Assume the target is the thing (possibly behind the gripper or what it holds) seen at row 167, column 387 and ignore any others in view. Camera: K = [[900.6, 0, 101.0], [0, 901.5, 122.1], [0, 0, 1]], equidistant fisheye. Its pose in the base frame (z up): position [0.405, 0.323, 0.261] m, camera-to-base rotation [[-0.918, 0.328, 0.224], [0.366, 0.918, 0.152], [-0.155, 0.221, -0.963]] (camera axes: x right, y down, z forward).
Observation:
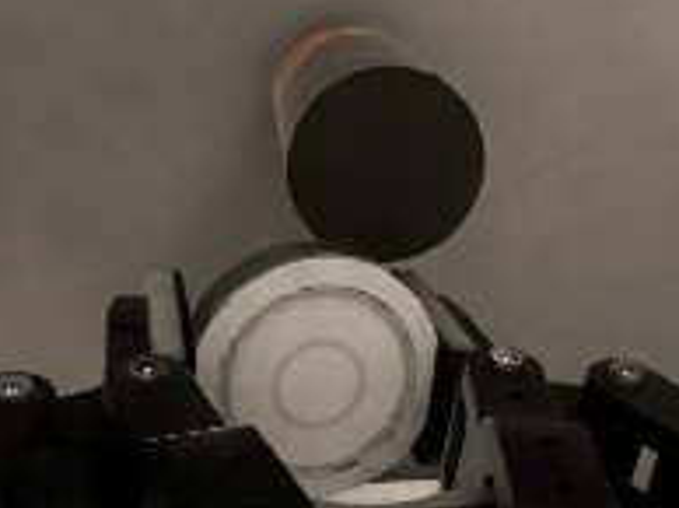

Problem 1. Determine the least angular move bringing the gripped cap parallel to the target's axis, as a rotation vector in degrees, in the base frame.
[-4, 12, 0]
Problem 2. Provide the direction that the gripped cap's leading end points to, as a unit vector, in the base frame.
[0.20, 0.07, -0.98]
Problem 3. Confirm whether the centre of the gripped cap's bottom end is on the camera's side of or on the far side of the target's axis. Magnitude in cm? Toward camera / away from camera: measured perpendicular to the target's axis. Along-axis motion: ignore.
1.6 cm to the far side
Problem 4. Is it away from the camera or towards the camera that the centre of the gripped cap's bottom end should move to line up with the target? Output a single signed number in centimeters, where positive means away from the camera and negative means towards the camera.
-1.6
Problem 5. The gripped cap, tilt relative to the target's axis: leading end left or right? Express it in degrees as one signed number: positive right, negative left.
-12
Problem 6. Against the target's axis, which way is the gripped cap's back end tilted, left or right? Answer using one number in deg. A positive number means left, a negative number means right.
-12
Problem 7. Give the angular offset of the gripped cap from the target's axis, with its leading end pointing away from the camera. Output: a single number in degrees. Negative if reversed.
4
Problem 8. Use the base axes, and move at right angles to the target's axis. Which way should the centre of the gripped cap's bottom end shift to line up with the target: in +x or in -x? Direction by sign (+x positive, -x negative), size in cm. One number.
-2.5
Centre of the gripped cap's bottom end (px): (300,357)
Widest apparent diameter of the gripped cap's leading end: 242 px
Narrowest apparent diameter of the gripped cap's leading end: 216 px
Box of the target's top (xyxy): [287, 66, 484, 262]
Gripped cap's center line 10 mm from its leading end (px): (314,379)
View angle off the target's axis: 18°
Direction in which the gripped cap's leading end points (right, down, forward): [-0.01, -0.09, 1.00]
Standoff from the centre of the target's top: 3.6 cm
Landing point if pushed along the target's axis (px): (292,276)
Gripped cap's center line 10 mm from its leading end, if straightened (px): (303,387)
